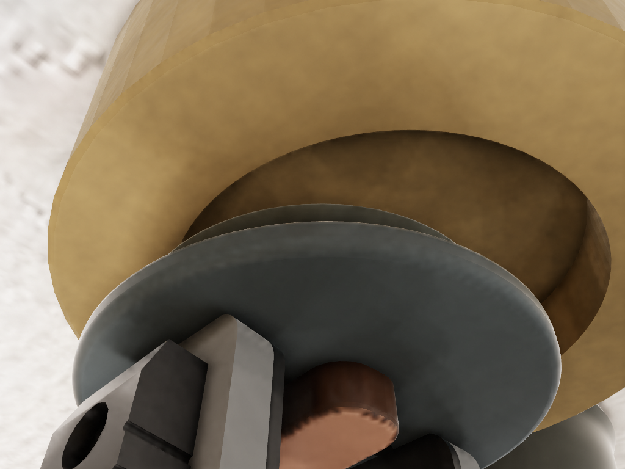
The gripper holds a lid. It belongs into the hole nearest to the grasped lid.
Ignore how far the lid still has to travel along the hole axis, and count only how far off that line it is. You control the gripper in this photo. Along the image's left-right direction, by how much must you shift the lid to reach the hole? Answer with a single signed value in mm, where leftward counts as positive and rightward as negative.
-10.8 mm

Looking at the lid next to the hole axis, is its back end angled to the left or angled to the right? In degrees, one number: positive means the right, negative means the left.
1

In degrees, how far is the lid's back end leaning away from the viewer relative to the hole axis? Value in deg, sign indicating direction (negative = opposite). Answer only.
1

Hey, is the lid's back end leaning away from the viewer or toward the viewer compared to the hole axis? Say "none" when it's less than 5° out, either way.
none

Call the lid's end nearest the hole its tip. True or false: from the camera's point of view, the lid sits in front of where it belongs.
True
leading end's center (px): (315, 330)
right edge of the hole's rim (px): (606, 292)
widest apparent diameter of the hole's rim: 440 px
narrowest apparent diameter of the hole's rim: 285 px
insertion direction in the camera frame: [-0.01, -0.70, 0.71]
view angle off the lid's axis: 53°
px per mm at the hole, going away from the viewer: 4.2
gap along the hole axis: 0.85 cm
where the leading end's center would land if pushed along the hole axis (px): (314, 284)
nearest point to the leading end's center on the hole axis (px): (392, 350)
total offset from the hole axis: 1.23 cm
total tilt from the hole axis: 1°
